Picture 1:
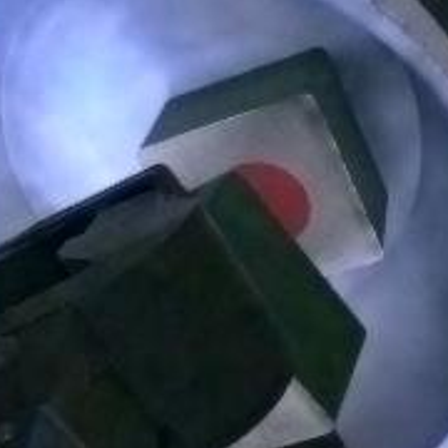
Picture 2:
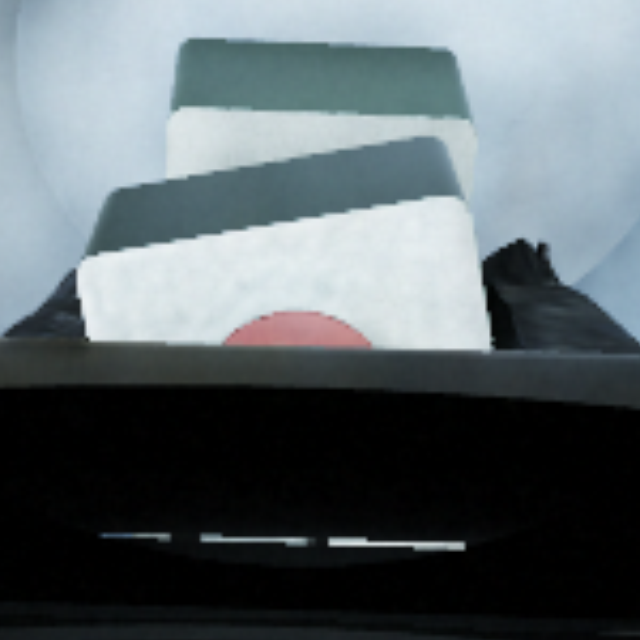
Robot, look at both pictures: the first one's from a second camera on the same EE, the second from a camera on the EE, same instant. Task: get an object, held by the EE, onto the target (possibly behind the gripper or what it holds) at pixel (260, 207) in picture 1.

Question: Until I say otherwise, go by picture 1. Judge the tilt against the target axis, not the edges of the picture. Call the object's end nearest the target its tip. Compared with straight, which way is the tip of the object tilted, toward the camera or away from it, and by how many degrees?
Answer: Toward the camera, 8°
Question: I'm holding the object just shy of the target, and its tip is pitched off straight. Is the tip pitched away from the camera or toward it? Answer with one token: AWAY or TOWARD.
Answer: TOWARD
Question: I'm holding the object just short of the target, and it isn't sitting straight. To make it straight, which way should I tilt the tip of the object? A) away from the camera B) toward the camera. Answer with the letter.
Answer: A
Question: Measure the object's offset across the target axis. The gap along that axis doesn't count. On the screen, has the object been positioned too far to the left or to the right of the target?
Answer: It has been positioned too far to the left.
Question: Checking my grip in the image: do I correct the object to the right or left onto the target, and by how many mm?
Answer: Right, 1 mm
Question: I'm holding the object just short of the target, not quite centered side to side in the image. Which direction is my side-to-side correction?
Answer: Rightward.
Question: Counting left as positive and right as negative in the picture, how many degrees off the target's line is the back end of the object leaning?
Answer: 7°
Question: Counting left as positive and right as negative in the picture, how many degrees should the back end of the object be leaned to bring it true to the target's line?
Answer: -7°
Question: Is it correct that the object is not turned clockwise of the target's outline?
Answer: Yes
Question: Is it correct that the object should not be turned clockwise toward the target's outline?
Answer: No
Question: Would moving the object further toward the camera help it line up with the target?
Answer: Yes
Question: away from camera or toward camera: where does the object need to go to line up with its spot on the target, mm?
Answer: toward camera, 4 mm
